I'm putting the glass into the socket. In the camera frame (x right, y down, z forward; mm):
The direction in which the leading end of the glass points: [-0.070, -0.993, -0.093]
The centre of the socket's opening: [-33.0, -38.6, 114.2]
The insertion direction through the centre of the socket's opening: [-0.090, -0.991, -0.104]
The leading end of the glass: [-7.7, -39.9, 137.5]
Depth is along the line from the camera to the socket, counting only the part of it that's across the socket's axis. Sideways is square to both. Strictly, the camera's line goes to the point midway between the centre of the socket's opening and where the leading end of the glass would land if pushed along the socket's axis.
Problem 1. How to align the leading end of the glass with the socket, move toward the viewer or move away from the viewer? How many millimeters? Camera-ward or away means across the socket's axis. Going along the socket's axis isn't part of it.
Toward, 19.6 mm

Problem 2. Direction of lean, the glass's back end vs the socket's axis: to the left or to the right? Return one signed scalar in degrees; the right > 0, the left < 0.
-1

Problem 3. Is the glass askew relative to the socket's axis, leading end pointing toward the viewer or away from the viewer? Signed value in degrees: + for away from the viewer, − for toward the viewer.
0

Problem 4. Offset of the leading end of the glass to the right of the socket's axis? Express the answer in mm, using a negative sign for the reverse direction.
+28.2
